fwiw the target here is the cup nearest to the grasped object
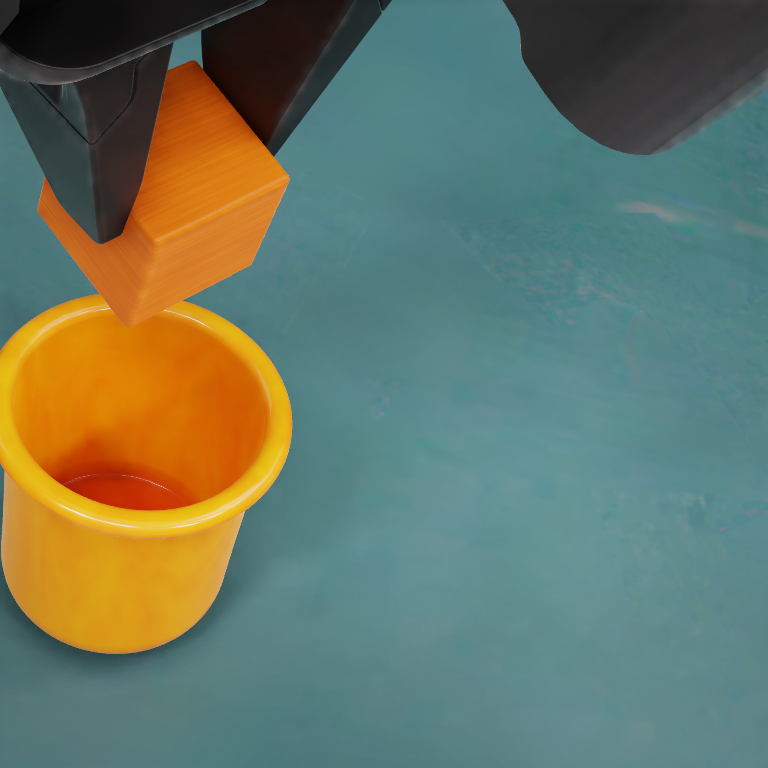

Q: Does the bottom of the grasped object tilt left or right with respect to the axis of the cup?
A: left
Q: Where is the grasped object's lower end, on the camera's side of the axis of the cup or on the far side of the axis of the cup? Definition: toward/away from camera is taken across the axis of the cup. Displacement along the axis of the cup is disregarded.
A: camera's side
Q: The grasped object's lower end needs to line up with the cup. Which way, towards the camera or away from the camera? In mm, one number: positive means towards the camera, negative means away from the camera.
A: -14
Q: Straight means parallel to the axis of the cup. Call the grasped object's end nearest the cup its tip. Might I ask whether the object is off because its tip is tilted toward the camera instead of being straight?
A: No
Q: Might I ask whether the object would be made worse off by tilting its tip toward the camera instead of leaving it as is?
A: No
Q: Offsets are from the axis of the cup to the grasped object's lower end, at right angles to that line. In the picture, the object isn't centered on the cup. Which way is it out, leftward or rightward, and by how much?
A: Leftward, 4 mm
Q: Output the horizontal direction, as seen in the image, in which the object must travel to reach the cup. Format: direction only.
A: right
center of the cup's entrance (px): (142, 401)
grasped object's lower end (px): (145, 238)
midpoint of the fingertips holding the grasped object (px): (168, 176)
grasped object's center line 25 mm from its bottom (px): (176, 146)
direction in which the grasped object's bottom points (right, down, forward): [-0.31, 0.47, 0.83]
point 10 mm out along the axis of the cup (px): (148, 369)
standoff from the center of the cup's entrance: 59 mm
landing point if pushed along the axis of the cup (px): (110, 454)
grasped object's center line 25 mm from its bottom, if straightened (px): (164, 122)
